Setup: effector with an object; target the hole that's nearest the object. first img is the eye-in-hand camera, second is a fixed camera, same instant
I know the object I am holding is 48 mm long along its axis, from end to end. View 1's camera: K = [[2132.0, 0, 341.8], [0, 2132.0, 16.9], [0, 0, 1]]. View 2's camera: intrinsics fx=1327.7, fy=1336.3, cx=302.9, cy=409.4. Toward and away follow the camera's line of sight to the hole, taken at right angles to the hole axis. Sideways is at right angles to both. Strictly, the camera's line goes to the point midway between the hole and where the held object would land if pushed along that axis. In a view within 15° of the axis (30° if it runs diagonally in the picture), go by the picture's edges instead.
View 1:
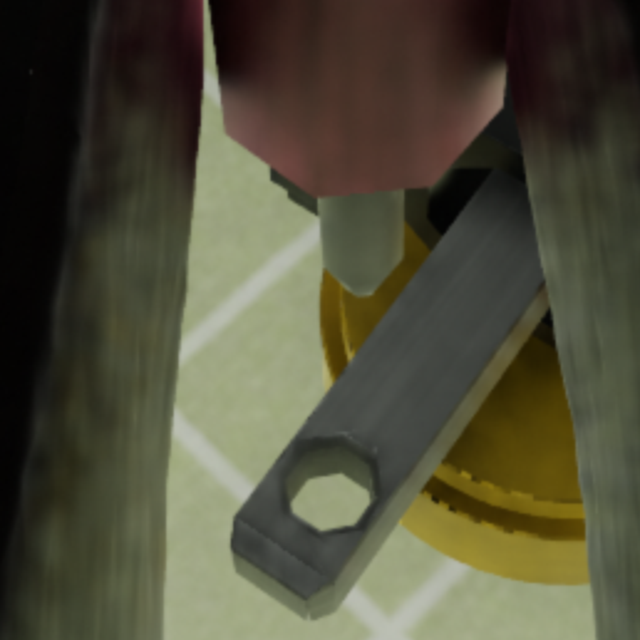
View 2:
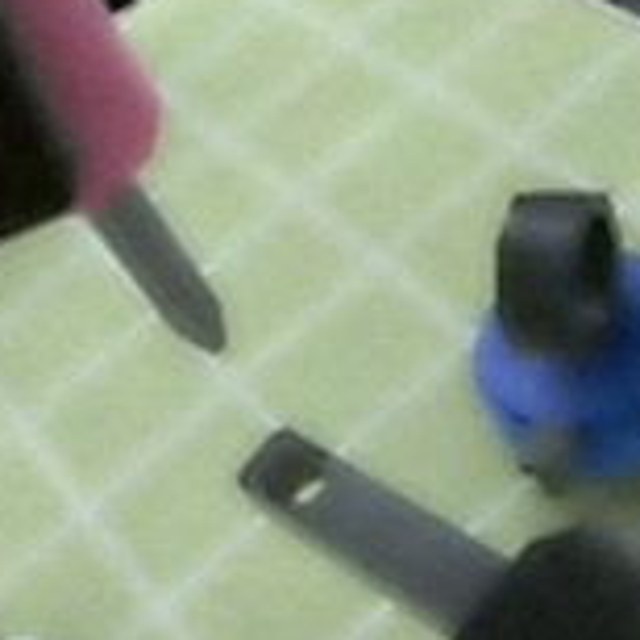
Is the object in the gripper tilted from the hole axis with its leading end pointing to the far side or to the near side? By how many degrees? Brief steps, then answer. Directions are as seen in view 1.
If it were straight, the object would be seen about 26° from end-on
It's seen about 26° from end-on
Its rear end leans 26 - 26 = 0°
Answer: 0°

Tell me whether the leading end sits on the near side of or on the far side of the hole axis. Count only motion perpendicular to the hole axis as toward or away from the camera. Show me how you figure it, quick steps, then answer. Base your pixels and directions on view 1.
View 1: leading end at (362, 282), hole at (329, 484)
View 2: leading end at (218, 348), hole at (297, 476)
Let g be the gap along the axis, d the offset away from view 1's camera, and s the offset to the right in view 1
s ≈ 2.8 mm
In view 1 it looks 12.6 mm out along the axis: 0.36 g + 0.93 d - 0.02 s = 12.6
In view 2 it looks 14.1 mm out along the axis: 0.65 g - 0.45 d - 0.61 s = 14.1
Solving: g = 26.6 mm, d = 3.3 mm
Answer: far side
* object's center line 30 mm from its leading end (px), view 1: (357, 34)
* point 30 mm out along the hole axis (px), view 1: (319, 307)
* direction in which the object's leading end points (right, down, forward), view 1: [0.02, 0.54, 0.84]
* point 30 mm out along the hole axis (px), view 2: (176, 308)
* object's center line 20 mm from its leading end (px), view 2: (114, 204)
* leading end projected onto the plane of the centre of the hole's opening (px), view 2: (322, 494)
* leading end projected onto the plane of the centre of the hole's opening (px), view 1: (365, 441)
